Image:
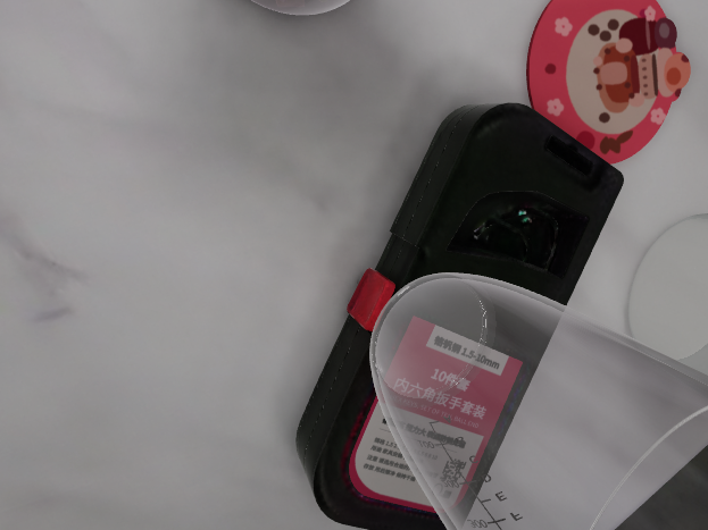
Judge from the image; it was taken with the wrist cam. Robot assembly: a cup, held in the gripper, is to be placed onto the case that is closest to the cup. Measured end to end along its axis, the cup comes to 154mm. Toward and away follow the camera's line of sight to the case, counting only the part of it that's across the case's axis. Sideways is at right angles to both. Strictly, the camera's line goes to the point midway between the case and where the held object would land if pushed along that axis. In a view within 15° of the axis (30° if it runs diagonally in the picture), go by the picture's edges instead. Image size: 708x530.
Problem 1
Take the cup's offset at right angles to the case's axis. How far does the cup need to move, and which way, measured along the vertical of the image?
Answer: 16 mm toward the top
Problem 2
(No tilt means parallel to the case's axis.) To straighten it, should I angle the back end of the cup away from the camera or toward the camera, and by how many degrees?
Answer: Toward the camera, 4 degrees
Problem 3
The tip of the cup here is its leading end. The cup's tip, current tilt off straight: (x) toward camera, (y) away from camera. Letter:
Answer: x
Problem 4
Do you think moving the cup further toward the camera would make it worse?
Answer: Yes
